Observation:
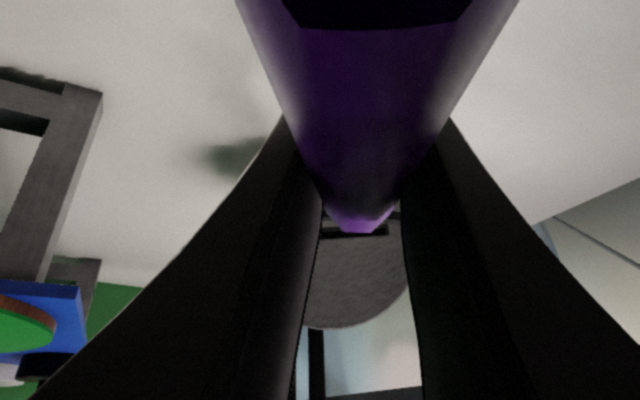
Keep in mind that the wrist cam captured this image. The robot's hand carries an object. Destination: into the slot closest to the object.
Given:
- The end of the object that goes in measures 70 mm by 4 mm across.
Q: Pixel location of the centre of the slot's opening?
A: [328, 233]

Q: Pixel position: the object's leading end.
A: [355, 233]

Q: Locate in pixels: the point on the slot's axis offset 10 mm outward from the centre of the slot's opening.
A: [327, 229]

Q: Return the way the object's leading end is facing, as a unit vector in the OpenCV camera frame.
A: [0.09, 0.20, 0.98]

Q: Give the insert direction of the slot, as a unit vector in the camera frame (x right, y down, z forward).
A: [0.07, 0.28, 0.96]

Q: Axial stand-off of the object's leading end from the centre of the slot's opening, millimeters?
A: Hard to tell when looking along the axis: probably 0 to 21 mm. A look from the side would help.

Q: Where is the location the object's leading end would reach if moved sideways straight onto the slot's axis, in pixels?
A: [328, 232]

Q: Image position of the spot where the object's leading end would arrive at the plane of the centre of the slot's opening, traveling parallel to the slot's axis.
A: [355, 234]

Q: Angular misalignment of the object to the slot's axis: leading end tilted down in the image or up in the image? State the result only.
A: Up

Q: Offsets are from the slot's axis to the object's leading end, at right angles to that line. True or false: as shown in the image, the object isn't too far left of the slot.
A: True

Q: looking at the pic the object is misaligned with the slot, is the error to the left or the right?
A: to the right

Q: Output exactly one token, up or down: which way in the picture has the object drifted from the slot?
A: down

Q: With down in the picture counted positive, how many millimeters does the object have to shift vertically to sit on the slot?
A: -1.3 mm

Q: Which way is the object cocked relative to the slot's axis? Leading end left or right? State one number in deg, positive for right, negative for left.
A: 1

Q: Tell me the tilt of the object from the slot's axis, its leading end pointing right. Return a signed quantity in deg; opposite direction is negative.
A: 1

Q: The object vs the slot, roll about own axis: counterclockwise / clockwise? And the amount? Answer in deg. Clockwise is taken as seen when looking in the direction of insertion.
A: Clockwise, 6°

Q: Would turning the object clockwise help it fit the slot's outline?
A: No.
